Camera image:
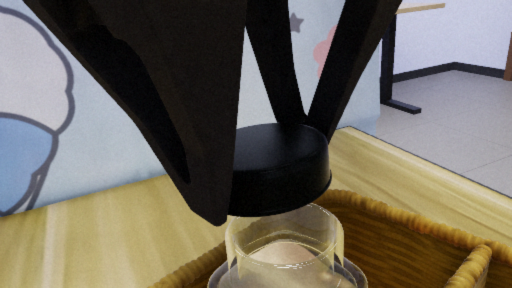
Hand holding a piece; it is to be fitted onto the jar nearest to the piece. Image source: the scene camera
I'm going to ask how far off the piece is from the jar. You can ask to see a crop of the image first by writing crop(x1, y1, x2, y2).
crop(150, 18, 420, 288)
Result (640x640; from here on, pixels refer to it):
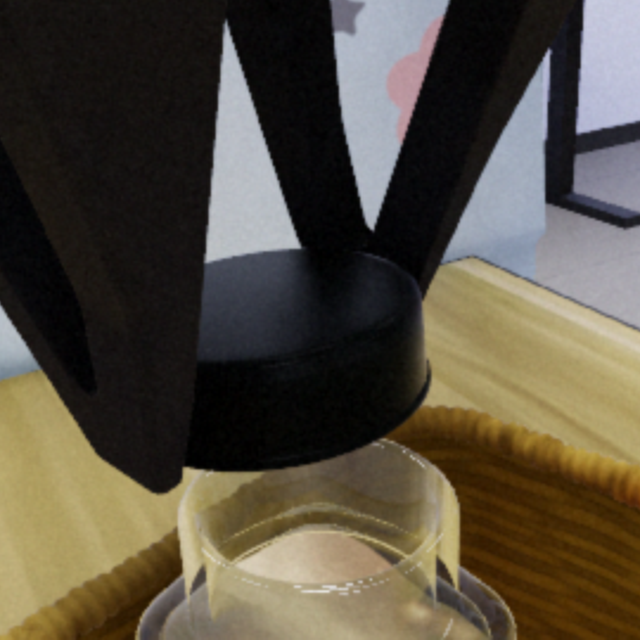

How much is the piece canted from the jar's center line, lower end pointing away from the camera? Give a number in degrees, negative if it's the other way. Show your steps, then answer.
If it were straight, the piece would be seen about 62° from end-on
It's seen about 63° from end-on
Its top leans 63 - 62 = 1° further from the camera, so its lower end points nearer to the camera
Answer: -1

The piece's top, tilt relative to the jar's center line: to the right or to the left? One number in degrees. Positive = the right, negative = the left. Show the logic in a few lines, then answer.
Lower end at [273, 387]
10 mm back along its center line: [263, 321]
If it were straight, that would be at [268, 321]
The difference has a component of 4.6 px to the left
At about 7.38 px/mm, that's 4.6 / 7.38 = 0.6 mm
Its top leans asin(0.6 / 10) = 3° that way, so its lower end points to the right
Answer: -3

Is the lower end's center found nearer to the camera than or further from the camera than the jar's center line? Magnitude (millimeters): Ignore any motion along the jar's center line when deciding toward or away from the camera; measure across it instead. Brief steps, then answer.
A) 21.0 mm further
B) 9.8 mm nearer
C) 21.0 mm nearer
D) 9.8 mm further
Lower end at [273, 387], jar at [315, 498]
Gap along the axis ≈ 12.0 mm
Pushed straight on, it lands at [278, 460]
Its miss has a component of 40.1 px further from the camera
Scale that way ≈ 4.1 px/mm
Offset = 40.1 / 4.1 = 9.8 mm
Answer: D
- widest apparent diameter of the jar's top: 280 px
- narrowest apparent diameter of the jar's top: 168 px
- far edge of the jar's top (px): [307, 425]
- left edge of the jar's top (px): [175, 506]
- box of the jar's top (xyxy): [177, 425, 457, 594]
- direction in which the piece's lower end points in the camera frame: [0.14, 0.92, 0.36]
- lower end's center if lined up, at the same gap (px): [310, 420]
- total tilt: 4°
